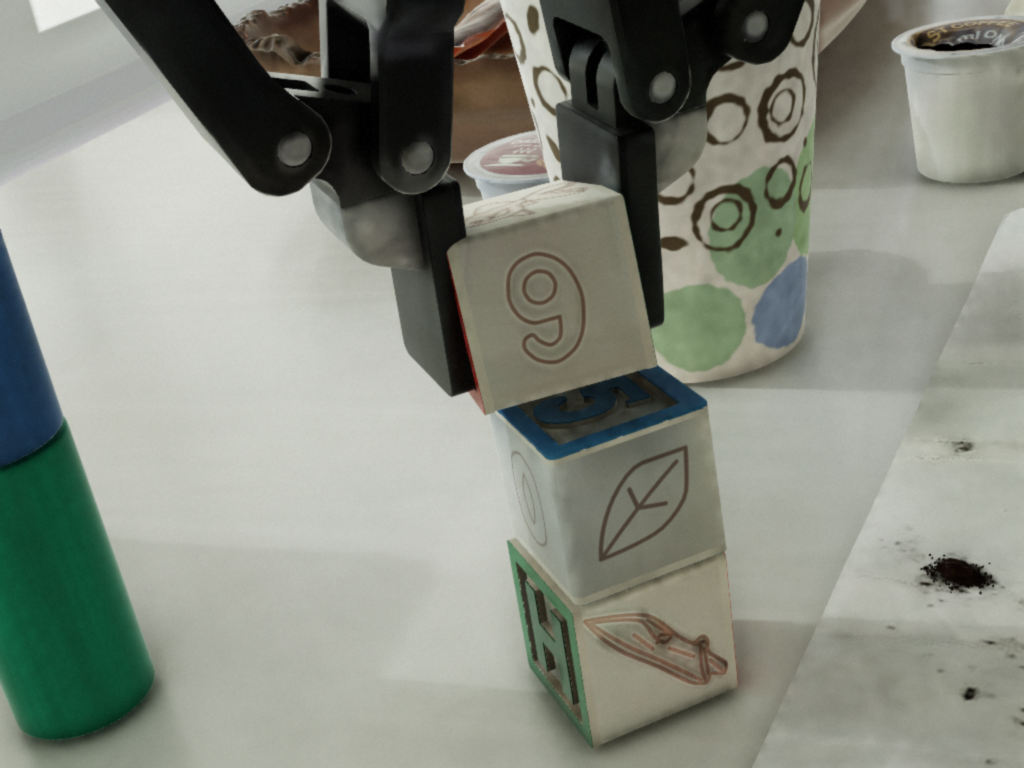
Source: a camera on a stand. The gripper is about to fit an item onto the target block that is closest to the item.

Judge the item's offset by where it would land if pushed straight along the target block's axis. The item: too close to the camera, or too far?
Too far

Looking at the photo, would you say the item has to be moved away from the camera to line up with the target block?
No

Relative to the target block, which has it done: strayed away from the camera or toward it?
away

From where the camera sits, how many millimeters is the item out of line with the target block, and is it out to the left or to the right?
6.2 mm, to the left

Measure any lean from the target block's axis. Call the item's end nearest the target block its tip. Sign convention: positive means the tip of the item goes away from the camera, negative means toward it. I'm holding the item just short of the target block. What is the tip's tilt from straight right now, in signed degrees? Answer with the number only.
-9

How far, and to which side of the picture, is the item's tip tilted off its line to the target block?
3° to the right

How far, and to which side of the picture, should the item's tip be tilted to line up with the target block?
3° to the left
